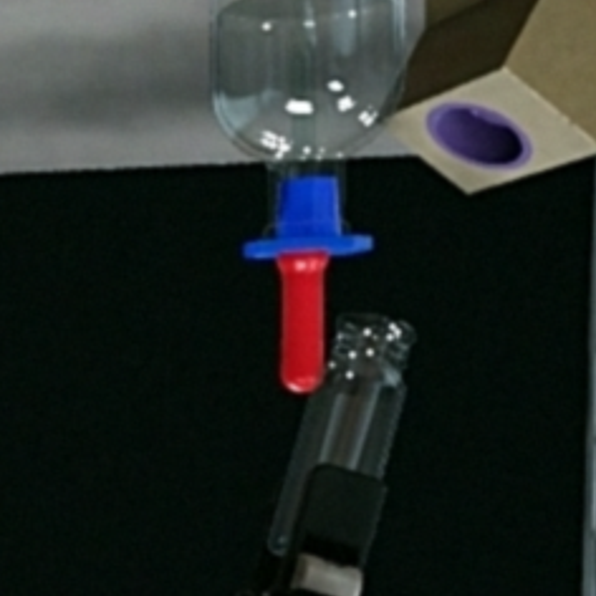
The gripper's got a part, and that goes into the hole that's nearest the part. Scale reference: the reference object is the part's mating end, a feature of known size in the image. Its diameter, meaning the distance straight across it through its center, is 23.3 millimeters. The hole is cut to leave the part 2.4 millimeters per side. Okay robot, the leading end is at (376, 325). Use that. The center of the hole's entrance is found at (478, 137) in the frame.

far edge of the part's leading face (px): (370, 334)
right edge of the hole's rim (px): (520, 155)
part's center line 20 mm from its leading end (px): (358, 388)
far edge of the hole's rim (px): (466, 157)
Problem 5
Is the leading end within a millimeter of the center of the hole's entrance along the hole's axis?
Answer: no
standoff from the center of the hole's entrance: 73 mm
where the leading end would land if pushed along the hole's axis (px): (484, 124)
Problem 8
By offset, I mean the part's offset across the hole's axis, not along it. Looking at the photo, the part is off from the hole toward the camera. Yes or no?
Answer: Yes
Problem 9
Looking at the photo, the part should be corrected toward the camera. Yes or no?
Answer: No
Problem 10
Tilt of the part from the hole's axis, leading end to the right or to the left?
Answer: left
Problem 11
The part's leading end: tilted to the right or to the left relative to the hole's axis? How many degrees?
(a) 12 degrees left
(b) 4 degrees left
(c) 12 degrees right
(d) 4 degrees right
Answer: a
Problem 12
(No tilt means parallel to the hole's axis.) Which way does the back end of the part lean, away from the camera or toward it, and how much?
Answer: Away from the camera, 6 degrees.
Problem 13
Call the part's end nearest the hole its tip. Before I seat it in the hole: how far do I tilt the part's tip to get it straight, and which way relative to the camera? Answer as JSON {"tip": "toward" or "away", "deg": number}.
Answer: {"tip": "away", "deg": 6}
